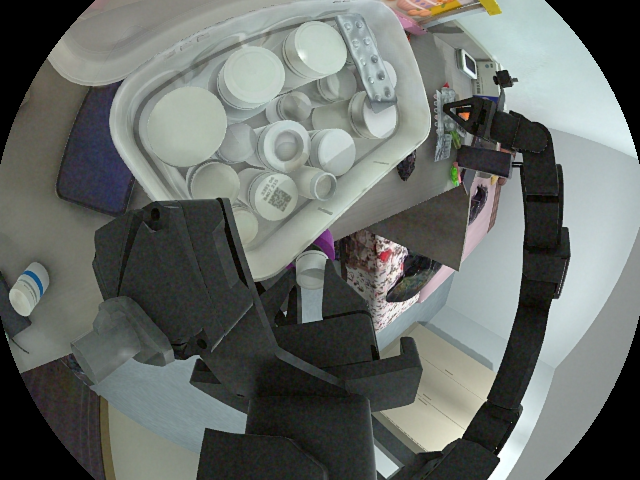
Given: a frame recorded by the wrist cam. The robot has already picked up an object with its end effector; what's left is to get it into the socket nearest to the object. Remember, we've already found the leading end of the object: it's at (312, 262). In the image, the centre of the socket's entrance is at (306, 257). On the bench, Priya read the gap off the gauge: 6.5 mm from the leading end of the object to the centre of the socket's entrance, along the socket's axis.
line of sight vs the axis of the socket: 40 degrees
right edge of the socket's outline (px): (323, 257)
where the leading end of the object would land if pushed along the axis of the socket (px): (312, 257)
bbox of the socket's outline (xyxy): [290, 243, 323, 269]
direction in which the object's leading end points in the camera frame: [-0.07, -0.65, 0.76]
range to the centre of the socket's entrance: 18.4 cm
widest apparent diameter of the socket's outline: 33 px
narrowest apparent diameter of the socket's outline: 26 px
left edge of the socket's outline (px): (290, 256)
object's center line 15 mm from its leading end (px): (313, 276)
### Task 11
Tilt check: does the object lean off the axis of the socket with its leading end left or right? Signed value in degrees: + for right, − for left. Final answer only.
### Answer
-4
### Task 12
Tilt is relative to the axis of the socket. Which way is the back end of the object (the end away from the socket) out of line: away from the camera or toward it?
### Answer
Away from the camera
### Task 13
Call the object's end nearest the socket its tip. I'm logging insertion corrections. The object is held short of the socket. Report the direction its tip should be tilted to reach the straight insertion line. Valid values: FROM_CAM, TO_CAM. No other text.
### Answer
FROM_CAM
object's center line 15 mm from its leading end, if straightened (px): (312, 275)
